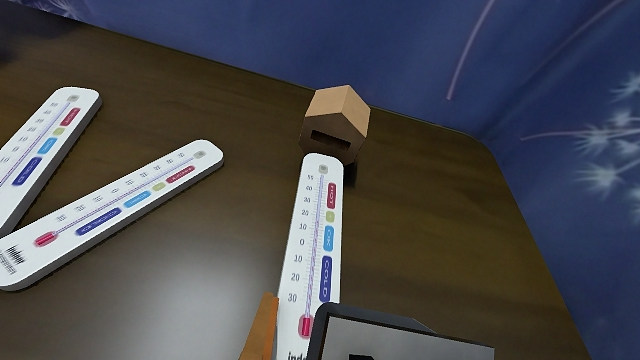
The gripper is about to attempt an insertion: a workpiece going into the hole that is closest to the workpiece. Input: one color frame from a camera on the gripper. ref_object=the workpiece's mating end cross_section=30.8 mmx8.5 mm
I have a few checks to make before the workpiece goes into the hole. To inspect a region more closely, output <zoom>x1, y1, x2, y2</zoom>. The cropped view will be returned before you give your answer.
<zoom>200, 90, 450, 340</zoom>
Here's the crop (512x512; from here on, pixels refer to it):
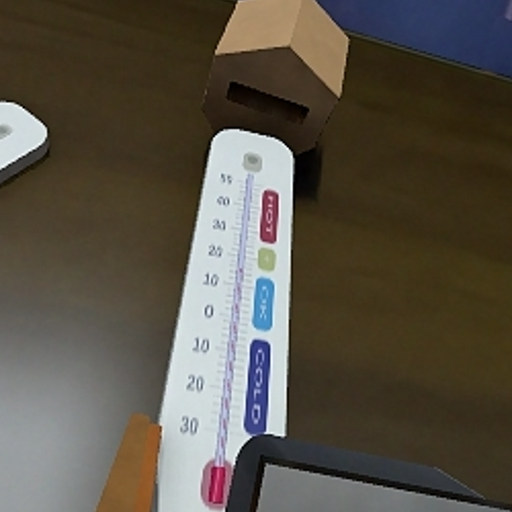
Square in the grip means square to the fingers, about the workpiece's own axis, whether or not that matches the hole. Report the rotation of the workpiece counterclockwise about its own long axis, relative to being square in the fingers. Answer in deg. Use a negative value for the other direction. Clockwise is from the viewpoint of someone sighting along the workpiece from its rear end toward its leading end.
1.4
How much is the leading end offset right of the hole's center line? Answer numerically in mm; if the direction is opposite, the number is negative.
-1.2
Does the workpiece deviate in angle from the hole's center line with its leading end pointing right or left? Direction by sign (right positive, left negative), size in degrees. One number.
-7.3
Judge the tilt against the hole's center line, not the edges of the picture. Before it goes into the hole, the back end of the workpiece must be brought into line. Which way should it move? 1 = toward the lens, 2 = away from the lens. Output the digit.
2
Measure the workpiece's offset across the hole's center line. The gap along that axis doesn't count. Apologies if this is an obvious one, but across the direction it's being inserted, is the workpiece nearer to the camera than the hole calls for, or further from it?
further
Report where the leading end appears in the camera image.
(252, 140)
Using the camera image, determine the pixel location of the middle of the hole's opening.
(267, 103)
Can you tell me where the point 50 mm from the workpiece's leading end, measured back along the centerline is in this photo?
(241, 247)
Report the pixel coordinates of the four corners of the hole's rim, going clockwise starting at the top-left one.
(230, 80), (310, 108), (302, 125), (225, 99)
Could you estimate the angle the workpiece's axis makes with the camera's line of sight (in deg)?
42.3°
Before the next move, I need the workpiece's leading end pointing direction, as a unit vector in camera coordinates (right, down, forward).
[0.08, -0.73, 0.68]
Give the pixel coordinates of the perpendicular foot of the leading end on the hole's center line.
(260, 125)
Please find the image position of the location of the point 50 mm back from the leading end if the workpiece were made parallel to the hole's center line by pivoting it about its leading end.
(220, 245)
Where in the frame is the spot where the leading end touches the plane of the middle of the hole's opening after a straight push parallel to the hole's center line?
(259, 118)
